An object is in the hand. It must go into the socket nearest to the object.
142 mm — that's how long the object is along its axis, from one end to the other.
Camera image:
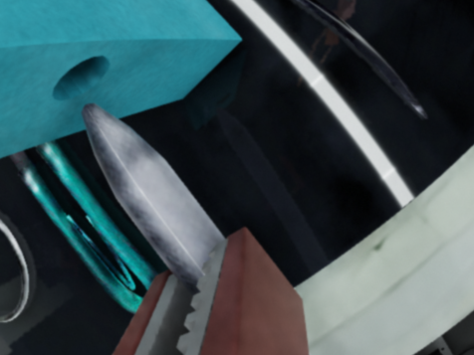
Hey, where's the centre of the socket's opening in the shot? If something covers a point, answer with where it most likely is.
(82, 78)

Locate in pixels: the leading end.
(84, 104)

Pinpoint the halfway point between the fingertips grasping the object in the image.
(228, 293)

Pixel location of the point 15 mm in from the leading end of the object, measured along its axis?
(136, 173)

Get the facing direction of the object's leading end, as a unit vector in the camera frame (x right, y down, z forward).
[-0.61, -0.80, 0.00]

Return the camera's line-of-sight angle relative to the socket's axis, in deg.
67

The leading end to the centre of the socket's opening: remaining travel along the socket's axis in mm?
1.7 mm

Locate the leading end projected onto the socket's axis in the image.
(87, 86)

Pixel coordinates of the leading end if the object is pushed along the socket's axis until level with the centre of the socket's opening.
(79, 96)

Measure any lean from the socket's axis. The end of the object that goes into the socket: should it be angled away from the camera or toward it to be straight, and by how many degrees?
Away from the camera, 7°

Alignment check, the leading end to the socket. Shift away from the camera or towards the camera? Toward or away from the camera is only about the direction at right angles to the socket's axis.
towards

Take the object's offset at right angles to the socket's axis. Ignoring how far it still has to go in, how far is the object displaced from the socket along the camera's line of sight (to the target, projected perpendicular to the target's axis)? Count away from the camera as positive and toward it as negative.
+5.6 mm
